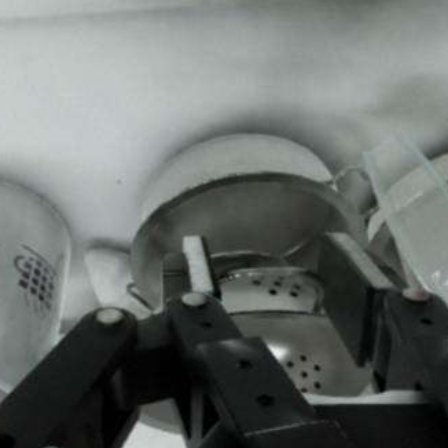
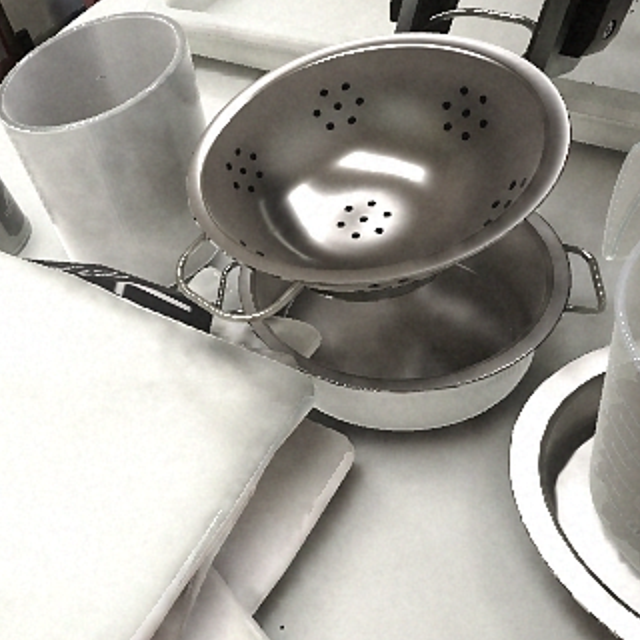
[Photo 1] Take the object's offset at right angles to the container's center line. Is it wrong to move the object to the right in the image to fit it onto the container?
No

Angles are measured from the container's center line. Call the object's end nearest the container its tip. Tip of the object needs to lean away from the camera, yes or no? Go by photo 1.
Yes

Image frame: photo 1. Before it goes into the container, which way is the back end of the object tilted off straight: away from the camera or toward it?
The back end is tilted 6° away from the camera.

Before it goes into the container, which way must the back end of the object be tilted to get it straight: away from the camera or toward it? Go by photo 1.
The back end must be tilted 6° toward the camera.
